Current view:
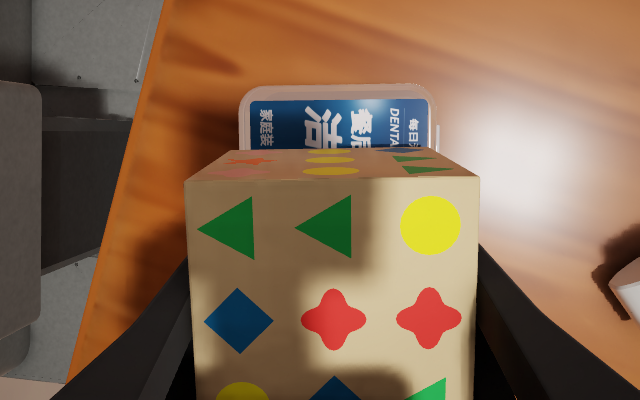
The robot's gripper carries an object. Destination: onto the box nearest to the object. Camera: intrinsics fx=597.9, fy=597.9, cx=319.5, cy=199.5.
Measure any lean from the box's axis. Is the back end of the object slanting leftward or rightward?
It slants rightward.
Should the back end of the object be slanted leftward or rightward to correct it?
It should be slanted leftward.
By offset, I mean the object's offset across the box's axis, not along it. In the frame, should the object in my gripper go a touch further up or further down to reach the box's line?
up
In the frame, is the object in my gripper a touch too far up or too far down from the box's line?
down
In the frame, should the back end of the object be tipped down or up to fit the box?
up
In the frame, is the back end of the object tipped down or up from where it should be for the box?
down
